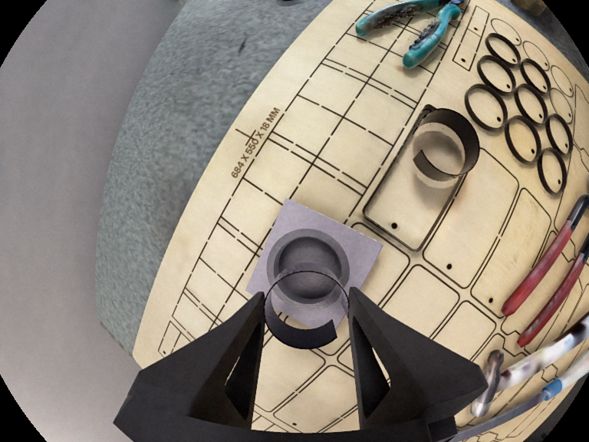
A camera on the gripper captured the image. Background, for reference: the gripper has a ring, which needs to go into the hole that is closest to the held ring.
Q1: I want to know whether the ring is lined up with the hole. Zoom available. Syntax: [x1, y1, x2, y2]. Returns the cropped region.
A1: [240, 200, 420, 380]
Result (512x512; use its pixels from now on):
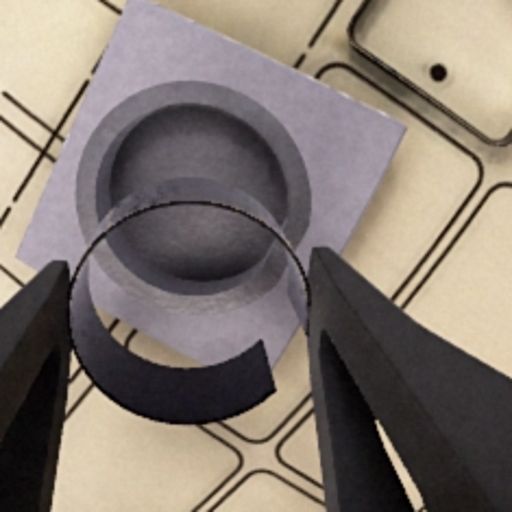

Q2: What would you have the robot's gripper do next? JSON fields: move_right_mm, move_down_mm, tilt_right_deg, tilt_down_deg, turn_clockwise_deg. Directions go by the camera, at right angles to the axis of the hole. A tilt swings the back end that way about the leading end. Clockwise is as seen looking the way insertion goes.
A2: {"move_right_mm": -4.1, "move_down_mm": -12.3, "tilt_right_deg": -13, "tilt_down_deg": 0, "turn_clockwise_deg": 0}
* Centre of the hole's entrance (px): (188, 202)
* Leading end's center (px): (188, 278)
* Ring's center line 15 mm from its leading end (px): (188, 304)
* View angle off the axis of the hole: 17.4°
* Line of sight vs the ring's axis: 18.9°
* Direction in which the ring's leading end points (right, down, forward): [0.05, 0.01, 1.00]
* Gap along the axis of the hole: 18.4 mm
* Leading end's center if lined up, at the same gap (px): (169, 221)
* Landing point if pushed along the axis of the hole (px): (205, 254)
